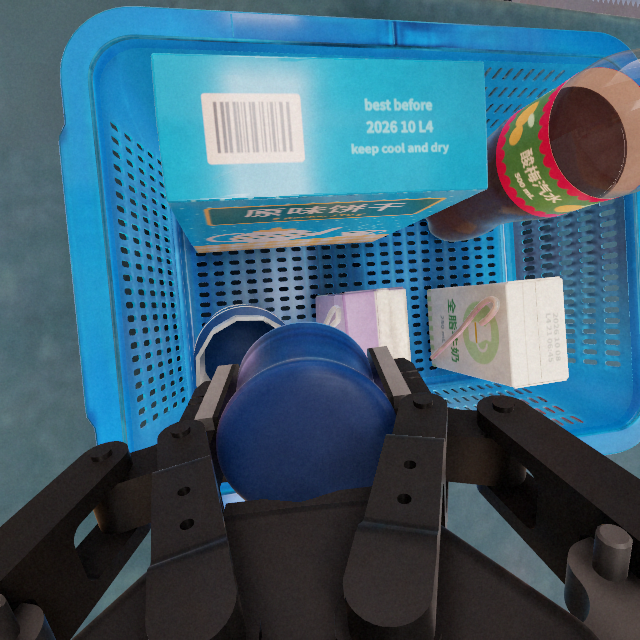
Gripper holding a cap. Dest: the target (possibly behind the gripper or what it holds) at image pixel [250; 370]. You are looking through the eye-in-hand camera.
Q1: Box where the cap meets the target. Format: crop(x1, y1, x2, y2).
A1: crop(100, 260, 410, 570)
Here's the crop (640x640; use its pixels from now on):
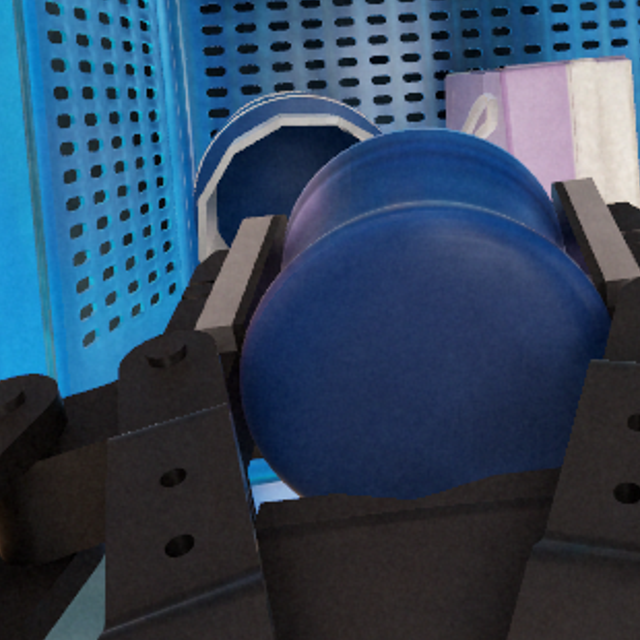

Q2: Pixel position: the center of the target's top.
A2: (311, 227)

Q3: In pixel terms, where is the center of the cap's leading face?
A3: (424, 259)

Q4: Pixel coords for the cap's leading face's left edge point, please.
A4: (283, 255)

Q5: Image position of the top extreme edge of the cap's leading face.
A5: (425, 127)

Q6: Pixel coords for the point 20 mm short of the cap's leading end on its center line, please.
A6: (428, 322)

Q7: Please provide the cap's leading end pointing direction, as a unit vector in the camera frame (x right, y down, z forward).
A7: [-0.06, -0.32, 0.95]

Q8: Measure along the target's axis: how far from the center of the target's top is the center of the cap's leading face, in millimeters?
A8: Unclear when looking along the axis: probably 6 to 24 mm. A side view would help.

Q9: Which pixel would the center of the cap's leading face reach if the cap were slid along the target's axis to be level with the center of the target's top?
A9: (410, 244)

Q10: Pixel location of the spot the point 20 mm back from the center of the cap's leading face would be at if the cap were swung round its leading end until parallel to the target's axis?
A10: (447, 283)

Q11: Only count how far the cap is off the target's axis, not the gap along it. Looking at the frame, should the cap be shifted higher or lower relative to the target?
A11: Higher

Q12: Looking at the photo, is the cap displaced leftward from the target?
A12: No

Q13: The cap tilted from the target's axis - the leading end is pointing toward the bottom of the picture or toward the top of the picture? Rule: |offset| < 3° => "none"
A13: Up

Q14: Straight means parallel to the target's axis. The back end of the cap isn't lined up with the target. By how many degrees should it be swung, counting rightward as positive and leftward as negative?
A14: +8°

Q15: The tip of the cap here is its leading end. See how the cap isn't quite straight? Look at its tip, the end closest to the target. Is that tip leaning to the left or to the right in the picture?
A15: Right

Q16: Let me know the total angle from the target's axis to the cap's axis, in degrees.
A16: 19°
